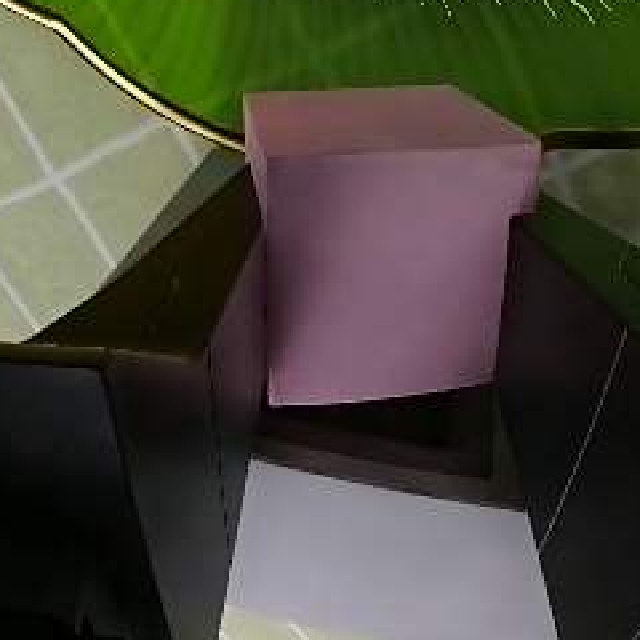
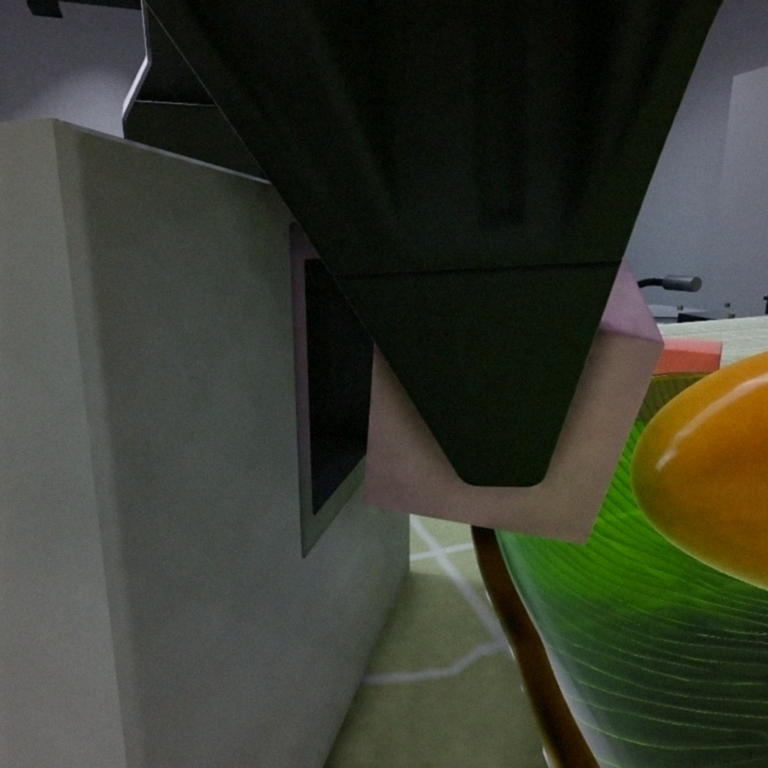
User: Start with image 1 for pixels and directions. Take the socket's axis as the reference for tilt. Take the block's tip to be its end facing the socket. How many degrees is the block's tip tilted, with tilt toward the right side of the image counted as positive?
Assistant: 7°
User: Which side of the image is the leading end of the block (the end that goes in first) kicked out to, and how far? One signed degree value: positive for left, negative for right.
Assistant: -7°
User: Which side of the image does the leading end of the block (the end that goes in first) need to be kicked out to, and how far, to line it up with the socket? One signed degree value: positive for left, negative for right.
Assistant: 7°
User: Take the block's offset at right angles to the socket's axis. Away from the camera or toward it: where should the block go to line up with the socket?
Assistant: Away from it
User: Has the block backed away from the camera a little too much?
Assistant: No
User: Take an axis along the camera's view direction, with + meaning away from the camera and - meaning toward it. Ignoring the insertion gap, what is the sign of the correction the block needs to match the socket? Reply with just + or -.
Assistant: +
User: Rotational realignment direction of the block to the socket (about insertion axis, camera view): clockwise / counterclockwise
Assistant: clockwise
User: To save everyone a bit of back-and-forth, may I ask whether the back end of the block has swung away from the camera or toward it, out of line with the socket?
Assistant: Away
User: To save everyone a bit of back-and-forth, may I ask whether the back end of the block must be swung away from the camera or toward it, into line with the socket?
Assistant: Toward
